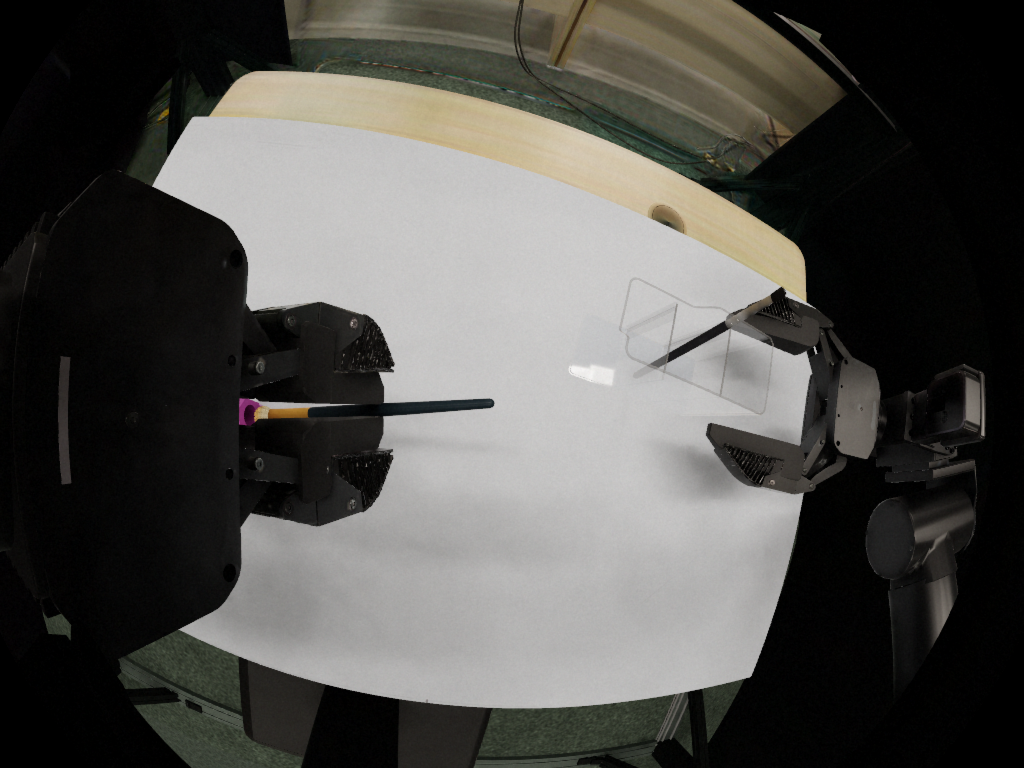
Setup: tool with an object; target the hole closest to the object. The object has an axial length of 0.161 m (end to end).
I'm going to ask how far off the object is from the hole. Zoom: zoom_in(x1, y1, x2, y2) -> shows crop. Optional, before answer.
zoom_in(230, 370, 330, 470)
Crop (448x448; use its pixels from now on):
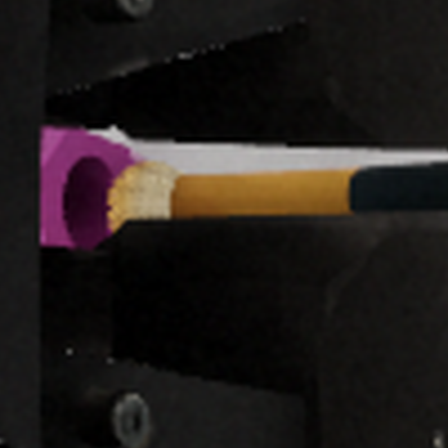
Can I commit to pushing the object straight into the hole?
No. Move the object 4 mm to the near side. Then push it straight in.
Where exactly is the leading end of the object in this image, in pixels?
x=118, y=206
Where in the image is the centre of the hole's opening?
x=90, y=204
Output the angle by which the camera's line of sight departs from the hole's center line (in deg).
38.4
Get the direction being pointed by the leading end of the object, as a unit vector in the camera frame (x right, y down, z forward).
[-0.97, 0.07, 0.22]
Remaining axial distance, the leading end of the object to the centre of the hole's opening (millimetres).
2 mm
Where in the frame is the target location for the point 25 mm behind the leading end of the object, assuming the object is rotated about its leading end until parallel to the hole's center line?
x=228, y=200
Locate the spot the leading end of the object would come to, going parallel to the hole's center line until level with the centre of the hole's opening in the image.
x=108, y=206
